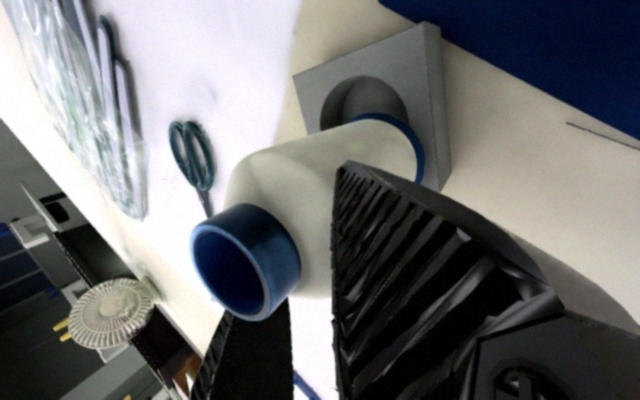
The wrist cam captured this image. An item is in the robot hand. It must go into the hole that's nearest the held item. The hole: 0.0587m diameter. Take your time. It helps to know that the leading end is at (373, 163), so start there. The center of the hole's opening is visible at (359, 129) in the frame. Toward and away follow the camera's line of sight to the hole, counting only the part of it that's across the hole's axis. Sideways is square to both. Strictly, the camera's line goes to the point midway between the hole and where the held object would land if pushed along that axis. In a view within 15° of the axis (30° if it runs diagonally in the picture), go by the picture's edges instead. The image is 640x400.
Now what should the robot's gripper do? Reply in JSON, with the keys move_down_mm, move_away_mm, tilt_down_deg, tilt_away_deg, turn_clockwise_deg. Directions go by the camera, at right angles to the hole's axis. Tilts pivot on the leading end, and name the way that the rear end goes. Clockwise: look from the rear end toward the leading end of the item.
{"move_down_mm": -21.6, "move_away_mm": -0.1, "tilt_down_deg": 0, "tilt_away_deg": 6, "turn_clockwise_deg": 0}
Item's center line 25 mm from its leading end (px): (358, 175)
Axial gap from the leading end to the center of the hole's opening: 5 mm
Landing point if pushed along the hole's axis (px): (377, 160)
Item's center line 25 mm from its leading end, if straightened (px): (354, 177)
